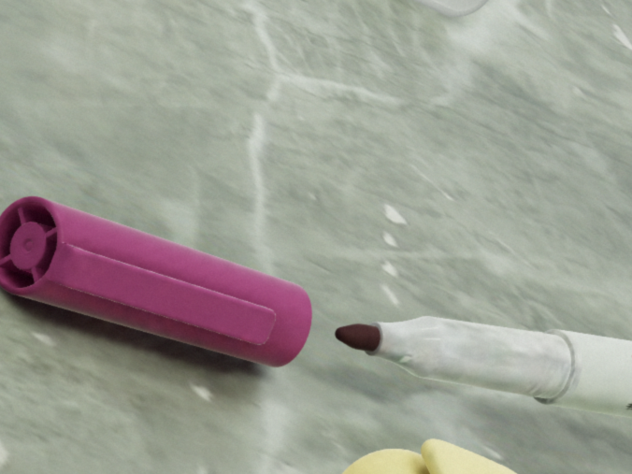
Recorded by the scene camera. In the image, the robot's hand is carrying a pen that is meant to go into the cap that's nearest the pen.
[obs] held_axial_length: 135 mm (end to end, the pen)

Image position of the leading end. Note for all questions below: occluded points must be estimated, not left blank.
(336, 333)

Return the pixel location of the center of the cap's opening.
(283, 325)

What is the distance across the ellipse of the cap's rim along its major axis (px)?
75

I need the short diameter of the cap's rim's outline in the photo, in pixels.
46

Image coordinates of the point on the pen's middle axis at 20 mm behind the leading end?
(460, 352)

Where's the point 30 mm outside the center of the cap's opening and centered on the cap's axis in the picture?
(458, 379)

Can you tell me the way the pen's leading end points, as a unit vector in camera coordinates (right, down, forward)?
[-0.83, -0.13, -0.55]

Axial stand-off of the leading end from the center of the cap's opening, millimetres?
6 mm

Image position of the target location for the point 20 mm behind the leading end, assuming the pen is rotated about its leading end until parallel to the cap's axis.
(452, 369)

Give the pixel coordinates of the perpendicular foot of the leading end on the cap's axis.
(321, 337)

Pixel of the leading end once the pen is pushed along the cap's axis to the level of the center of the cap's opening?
(298, 321)

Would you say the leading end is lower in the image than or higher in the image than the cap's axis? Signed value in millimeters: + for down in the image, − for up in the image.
-1

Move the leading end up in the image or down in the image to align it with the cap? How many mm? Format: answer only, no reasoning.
1 mm down

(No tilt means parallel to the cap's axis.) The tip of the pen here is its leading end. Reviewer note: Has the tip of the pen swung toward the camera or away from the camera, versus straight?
The tip has swung 2° away from the camera.

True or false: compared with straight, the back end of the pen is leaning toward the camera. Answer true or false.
true

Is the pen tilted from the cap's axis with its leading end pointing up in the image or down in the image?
Down

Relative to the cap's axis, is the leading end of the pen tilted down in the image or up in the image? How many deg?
7° down

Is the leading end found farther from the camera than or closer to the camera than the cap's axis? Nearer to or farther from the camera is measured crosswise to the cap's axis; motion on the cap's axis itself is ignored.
Closer
